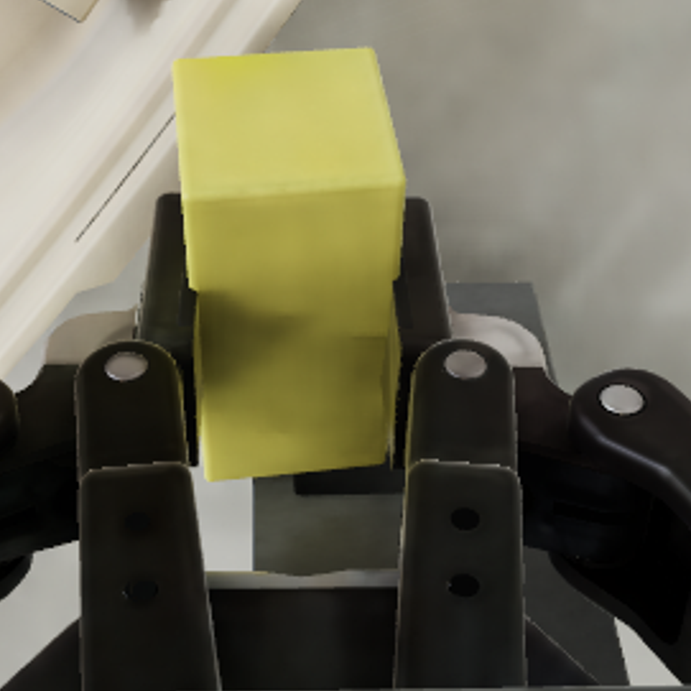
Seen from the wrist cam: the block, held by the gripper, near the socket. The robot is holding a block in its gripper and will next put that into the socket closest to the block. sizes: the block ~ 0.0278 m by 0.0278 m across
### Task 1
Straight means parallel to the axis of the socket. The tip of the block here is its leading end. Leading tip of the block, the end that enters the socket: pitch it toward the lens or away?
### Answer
Toward the lens

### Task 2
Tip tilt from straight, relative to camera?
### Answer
6.9° away from the camera.

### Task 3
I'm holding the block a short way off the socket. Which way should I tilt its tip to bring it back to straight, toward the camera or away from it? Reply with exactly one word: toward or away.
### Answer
toward

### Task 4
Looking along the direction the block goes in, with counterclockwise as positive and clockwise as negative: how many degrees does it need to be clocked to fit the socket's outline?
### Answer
-4.9°

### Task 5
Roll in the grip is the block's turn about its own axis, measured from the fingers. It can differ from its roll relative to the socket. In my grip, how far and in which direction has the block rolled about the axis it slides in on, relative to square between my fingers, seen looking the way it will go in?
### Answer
5.5° counterclockwise

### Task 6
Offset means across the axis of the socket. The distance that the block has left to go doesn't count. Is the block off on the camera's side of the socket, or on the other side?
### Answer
the other side

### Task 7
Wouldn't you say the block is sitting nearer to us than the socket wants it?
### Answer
No

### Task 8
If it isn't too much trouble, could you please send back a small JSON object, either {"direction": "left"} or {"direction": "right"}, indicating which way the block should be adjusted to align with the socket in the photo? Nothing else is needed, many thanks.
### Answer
{"direction": "right"}
